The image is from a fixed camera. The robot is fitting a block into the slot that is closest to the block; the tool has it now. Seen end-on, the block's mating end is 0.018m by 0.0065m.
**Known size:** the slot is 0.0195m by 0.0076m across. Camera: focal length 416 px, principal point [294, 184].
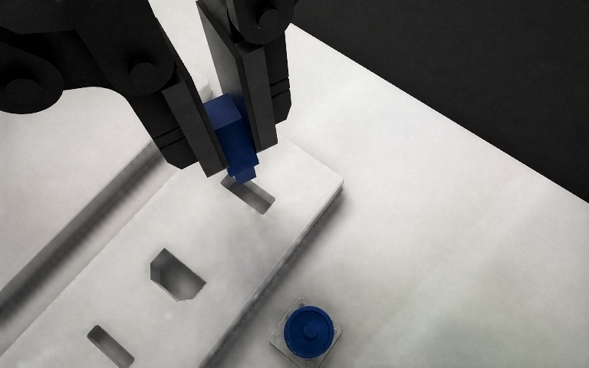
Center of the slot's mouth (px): [247, 191]
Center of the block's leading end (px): [235, 159]
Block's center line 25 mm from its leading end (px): [220, 114]
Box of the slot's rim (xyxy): [219, 167, 276, 215]
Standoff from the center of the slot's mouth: 15 mm
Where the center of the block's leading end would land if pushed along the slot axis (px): [240, 177]
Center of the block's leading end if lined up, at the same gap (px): [243, 174]
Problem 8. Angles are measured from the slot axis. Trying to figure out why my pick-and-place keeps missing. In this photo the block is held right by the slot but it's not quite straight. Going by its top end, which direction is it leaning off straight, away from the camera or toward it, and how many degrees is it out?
Away from the camera, 4.4°
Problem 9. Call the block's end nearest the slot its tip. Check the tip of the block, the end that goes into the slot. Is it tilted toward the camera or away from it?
Toward the camera
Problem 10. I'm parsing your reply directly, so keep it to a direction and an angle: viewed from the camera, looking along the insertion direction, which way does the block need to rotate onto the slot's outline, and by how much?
counterclockwise 24.7°
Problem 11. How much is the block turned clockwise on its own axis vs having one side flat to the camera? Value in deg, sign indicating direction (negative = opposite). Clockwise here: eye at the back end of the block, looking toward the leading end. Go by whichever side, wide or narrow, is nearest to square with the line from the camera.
-9.2
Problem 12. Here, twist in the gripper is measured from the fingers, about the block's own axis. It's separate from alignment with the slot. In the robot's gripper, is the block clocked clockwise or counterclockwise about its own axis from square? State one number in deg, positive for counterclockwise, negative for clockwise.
-0.8
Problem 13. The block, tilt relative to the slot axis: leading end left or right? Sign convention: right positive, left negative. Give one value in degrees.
1.5
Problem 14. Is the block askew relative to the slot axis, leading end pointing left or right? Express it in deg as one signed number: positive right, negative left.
1.5
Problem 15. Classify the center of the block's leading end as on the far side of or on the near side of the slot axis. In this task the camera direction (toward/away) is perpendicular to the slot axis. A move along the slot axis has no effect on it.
Far side
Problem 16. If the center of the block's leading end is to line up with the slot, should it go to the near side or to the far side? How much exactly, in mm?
Near side, 6 mm
